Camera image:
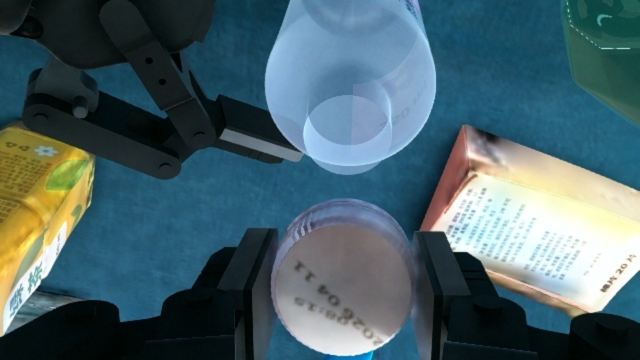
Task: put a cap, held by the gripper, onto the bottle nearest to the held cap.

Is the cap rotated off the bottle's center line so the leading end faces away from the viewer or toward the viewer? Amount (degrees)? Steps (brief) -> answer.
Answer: Leading end at [344, 264]
10 mm back along its center line: [344, 277]
If it were straight, that would be at [344, 291]
The difference has a component of 12.0 px toward the viewer
At about 3.43 px/mm, that's 12.0 / 3.43 = 3.5 mm
Its tail end leans asin(3.5 / 10) = 20° that way, so its leading end points away from the viewer
Answer: away, 20°

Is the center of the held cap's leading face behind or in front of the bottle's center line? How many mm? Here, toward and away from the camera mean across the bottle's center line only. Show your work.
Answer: Leading end at [344, 264], bottle at [347, 136]
Gap along the axis ≈ 38.4 mm
Pushed straight on, it lands at [346, 184]
Its miss has a component of 48.2 px away from the viewer
Scale that way ≈ 3.05 px/mm
Offset = 48.2 / 3.05 = 15.8 mm
Answer: behind, 15.8 mm
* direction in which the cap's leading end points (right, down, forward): [0.05, -0.16, 0.99]
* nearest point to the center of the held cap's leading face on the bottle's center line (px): [346, 209]
